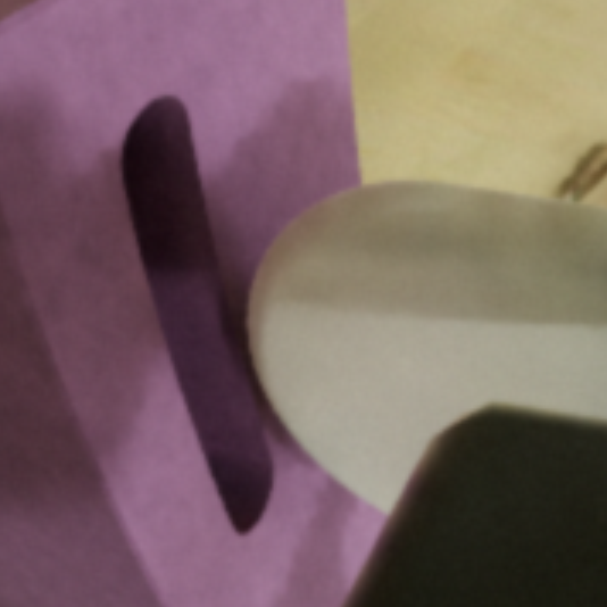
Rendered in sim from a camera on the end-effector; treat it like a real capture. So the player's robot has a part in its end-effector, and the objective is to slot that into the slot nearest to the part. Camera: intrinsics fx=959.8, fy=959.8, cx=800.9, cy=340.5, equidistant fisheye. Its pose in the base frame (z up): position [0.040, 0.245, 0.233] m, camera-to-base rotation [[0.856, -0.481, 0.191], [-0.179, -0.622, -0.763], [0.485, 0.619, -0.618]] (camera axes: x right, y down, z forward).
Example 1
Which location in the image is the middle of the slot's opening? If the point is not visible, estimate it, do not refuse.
(203, 342)

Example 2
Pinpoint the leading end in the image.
(261, 350)

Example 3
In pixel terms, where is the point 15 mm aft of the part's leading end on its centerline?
(376, 376)

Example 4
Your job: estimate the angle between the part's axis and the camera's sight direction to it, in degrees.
59

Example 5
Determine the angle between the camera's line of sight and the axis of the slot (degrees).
57

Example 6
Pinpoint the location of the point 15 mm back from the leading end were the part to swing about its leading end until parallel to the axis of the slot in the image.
(379, 370)

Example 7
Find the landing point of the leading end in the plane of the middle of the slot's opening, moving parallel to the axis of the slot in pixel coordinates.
(249, 348)

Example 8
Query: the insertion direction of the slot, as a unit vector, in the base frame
[-0.79, 0.30, -0.54]

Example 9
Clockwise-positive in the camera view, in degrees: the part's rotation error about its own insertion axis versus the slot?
-6°

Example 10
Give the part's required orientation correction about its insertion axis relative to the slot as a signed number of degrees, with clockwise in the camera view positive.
6°

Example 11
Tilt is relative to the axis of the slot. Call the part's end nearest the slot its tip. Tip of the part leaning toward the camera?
No

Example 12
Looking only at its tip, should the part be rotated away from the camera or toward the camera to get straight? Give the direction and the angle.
Toward the camera, 2°

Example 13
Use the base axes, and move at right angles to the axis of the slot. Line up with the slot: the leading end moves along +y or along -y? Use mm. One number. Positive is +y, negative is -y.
+8

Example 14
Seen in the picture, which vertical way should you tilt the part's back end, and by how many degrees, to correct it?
Up, 3°

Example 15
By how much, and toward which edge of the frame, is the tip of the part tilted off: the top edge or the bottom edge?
3° toward the top edge

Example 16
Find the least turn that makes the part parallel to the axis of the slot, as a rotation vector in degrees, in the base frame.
[1, 3, 0]

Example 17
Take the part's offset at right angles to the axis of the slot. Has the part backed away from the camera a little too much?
Yes

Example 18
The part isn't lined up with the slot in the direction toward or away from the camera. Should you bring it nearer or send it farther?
Nearer
